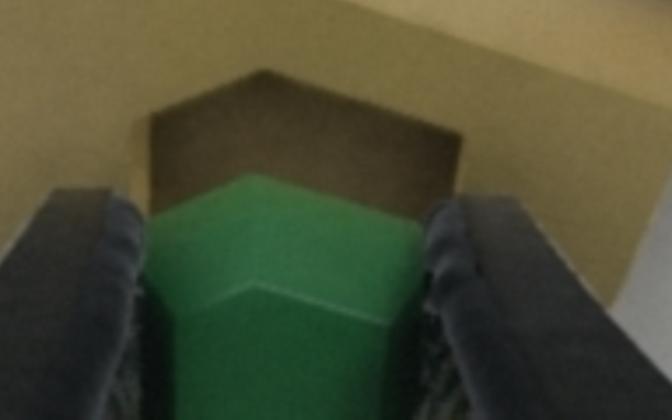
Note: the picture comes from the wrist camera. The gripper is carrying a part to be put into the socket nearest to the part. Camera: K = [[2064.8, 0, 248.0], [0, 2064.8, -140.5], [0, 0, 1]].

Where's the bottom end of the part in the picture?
(275, 283)
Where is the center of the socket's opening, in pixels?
(287, 216)
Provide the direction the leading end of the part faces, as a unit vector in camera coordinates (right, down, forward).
[0.01, -0.18, 0.98]
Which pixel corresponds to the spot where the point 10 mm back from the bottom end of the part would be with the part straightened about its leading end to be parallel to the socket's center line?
(258, 374)
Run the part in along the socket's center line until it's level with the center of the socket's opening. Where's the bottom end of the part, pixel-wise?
(286, 220)
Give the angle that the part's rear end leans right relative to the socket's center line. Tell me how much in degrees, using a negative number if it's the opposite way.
4
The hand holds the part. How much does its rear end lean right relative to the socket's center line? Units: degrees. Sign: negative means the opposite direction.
4
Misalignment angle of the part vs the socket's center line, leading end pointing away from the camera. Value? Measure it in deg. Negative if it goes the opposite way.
10
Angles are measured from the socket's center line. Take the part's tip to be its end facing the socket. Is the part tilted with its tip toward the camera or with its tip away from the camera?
It's tilted 10° with its tip away from the camera.
